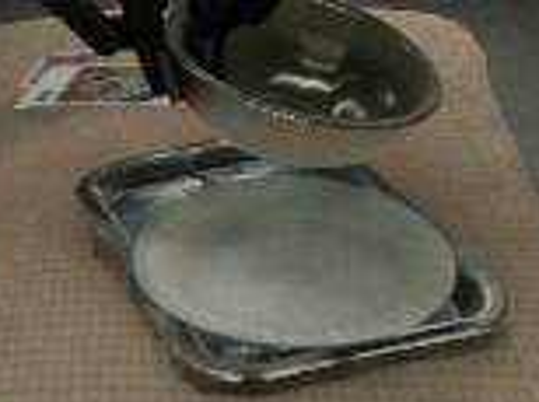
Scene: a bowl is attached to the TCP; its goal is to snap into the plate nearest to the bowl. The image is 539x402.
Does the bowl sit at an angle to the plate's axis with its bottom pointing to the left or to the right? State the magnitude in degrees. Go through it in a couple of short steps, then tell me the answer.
Bottom at (281, 125)
50 mm back along its center line: (305, 52)
If it were straight, that would be at (281, 43)
The difference has a component of 24.2 px to the right
At about 2.1 px/mm, that's 24.2 / 2.1 = 11.5 mm
Its top leans asin(11.5 / 50) = 13° that way, so its bottom points to the left
Answer: Left, 13 degrees

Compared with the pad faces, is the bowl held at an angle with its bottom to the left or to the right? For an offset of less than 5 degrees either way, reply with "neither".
Left

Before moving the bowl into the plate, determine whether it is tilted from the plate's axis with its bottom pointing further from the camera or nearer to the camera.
Further

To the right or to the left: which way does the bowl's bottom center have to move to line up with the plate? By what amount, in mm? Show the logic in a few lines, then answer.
Bottom at (281, 125), plate at (296, 249)
Gap along the axis ≈ 81.3 mm
Pushed straight in, it lands at (281, 245)
Its miss has a component of 14.8 px to the left
Scale that way ≈ 1.76 px/mm
Offset = 14.8 / 1.76 = 8.4 mm
Answer: Right, 8.4 mm
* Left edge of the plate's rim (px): (143, 248)
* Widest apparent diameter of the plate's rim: 306 px
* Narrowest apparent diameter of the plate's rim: 159 px
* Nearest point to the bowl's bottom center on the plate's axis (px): (298, 129)
